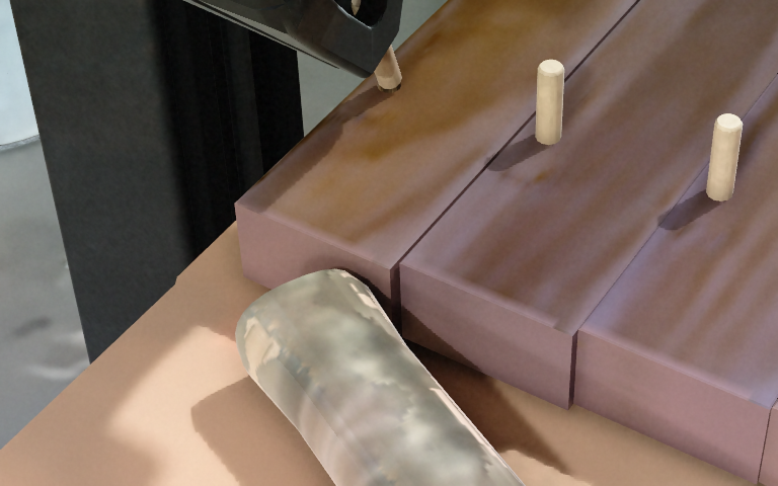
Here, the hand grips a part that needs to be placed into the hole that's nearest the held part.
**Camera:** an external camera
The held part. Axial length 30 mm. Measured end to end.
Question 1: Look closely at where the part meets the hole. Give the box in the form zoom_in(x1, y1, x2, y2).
zoom_in(340, 10, 450, 120)
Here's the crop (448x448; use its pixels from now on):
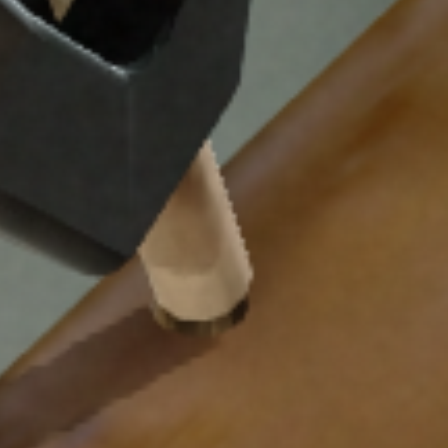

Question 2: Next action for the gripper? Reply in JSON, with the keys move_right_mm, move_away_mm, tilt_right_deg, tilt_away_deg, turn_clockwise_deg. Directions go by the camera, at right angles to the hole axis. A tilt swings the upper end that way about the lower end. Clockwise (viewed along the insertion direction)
{"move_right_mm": -0.3, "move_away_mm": 0.4, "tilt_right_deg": 10, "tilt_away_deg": 16, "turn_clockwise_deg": 0}
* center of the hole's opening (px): (200, 306)
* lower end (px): (205, 286)
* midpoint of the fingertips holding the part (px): (102, 155)
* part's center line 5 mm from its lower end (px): (187, 234)
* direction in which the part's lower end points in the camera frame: [0.20, 0.50, 0.84]
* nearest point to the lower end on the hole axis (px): (199, 282)
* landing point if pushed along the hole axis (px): (206, 310)
